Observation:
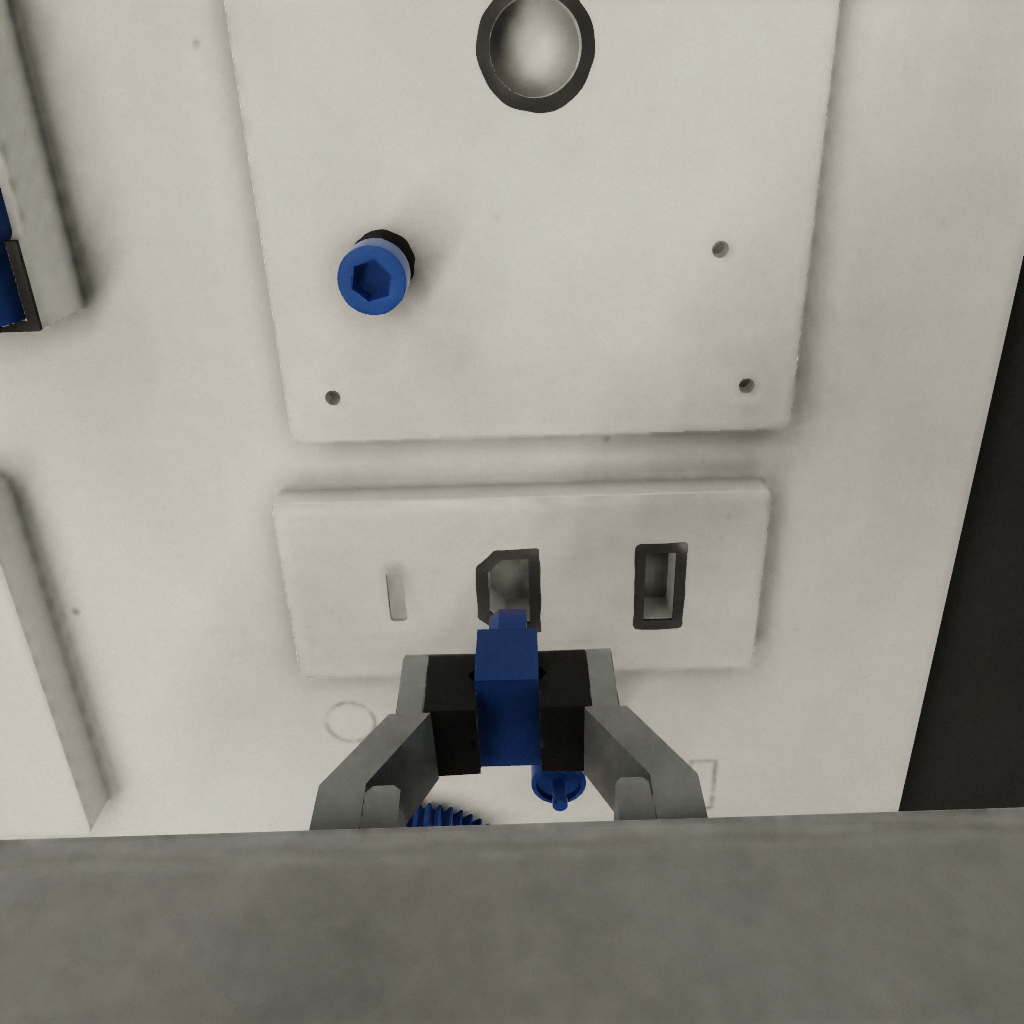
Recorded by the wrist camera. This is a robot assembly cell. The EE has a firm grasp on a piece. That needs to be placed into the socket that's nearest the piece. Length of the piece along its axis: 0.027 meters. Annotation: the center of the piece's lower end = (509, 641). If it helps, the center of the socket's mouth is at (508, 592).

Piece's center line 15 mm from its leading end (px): (508, 685)
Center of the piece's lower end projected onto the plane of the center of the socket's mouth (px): (509, 580)
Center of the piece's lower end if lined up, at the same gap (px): (508, 654)
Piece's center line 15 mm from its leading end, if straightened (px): (508, 684)
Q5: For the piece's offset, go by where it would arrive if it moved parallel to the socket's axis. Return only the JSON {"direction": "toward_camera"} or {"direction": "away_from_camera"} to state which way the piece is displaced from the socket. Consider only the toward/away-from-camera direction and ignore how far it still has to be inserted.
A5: {"direction": "toward_camera"}
